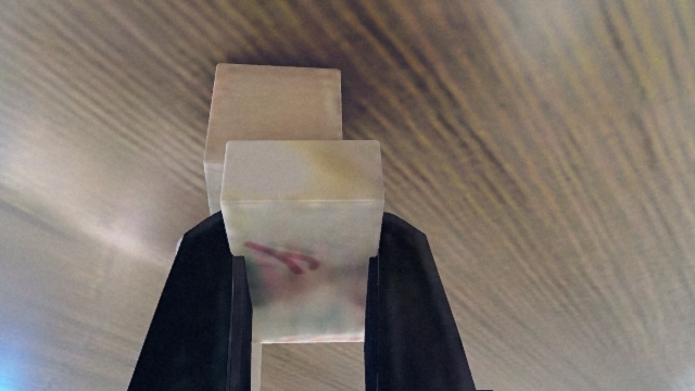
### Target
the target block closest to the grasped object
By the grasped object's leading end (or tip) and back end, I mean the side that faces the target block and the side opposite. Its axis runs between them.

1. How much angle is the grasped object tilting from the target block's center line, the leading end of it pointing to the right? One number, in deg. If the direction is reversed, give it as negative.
0
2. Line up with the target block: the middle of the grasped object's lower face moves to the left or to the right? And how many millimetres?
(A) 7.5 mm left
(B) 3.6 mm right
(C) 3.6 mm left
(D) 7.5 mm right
A
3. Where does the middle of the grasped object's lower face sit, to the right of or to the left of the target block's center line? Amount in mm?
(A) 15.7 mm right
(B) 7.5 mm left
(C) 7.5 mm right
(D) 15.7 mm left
C
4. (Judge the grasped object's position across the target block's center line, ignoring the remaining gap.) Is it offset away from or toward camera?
Away
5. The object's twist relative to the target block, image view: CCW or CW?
CCW
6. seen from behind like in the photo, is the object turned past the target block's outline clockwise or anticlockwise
anticlockwise
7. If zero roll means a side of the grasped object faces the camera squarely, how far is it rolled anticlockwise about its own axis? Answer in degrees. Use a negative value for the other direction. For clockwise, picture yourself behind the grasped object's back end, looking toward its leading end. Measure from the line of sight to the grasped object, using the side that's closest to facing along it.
+1
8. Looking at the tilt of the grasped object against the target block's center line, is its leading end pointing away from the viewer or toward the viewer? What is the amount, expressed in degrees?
1° away
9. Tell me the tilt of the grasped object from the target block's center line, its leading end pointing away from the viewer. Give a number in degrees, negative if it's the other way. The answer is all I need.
+1
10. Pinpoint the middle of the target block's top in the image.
[273, 204]
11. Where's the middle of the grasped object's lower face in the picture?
[306, 227]
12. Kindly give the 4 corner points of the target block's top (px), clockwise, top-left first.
[201, 161], [344, 166], [333, 240], [212, 237]
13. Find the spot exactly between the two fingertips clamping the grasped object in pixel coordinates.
[306, 247]
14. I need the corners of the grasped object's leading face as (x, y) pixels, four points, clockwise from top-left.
[226, 138], [379, 138], [363, 289], [254, 290]
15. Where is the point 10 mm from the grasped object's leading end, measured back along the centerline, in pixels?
[306, 265]
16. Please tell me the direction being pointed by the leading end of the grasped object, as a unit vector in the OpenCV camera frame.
[-0.04, -0.80, 0.60]
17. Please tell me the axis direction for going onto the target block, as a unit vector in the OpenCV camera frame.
[-0.03, -0.81, 0.58]
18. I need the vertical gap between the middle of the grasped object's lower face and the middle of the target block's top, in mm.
2.2
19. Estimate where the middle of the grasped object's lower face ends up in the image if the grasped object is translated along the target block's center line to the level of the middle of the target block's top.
[306, 218]
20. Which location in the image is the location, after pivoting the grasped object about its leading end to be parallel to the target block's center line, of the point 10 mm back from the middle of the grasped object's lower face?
[306, 265]
